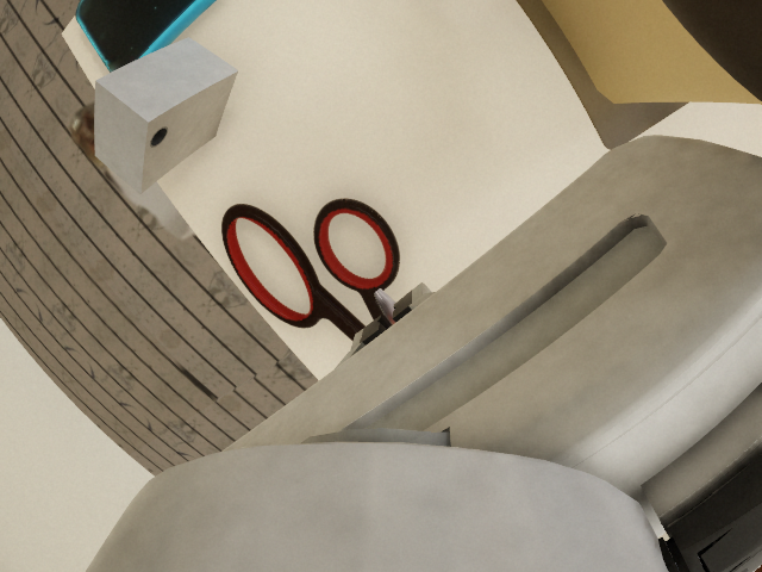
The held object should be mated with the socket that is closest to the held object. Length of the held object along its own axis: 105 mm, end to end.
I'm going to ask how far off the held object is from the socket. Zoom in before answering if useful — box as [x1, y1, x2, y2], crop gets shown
[90, 110, 420, 440]
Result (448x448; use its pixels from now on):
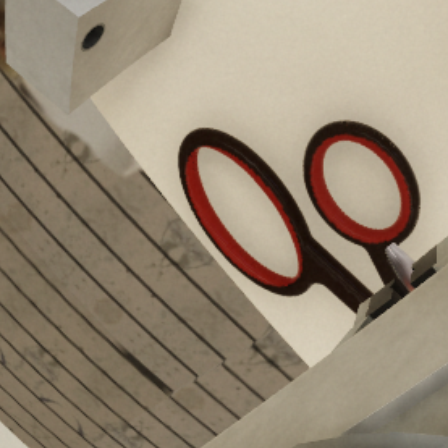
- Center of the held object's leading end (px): (388,246)
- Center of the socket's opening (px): (93,37)
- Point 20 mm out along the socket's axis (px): (136,70)
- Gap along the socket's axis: 116 mm
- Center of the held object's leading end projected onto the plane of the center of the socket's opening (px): (99,23)
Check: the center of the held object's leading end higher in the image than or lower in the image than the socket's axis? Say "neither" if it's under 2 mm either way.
Higher
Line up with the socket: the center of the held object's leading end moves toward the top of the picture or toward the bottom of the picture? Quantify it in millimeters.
Down, 4 mm
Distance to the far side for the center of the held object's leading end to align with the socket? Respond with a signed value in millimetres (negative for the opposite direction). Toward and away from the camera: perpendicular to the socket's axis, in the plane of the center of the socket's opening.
3
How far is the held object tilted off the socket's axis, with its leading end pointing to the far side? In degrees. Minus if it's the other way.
14
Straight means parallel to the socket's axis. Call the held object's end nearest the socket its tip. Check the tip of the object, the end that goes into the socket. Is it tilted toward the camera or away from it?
Away from it
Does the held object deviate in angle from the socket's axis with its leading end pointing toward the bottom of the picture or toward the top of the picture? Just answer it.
Up
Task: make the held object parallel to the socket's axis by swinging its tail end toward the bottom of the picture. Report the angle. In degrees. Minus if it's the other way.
-14
